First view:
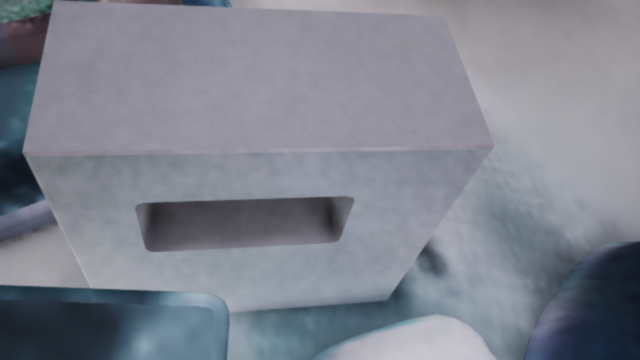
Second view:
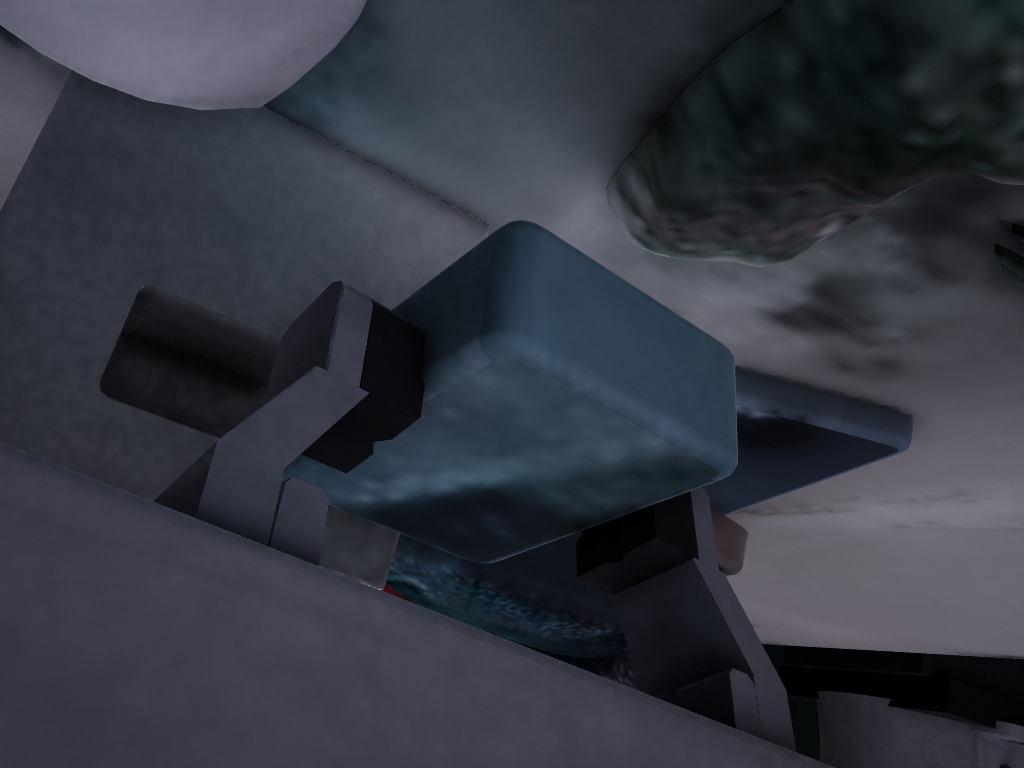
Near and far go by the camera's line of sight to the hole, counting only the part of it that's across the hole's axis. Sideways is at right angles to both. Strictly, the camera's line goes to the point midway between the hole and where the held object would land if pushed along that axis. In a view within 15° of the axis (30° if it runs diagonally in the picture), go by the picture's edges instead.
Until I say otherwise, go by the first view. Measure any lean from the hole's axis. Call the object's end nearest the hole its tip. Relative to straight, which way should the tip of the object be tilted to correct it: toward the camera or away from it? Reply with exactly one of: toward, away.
away

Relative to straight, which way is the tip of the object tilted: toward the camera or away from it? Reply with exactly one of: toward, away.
toward

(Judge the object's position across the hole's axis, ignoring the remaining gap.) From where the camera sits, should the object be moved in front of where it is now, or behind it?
behind

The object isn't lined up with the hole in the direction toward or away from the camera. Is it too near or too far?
Too near

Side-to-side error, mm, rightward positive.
-28 mm

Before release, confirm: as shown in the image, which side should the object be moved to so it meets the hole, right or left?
Right

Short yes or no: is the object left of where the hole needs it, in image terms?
Yes

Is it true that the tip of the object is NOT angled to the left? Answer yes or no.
yes
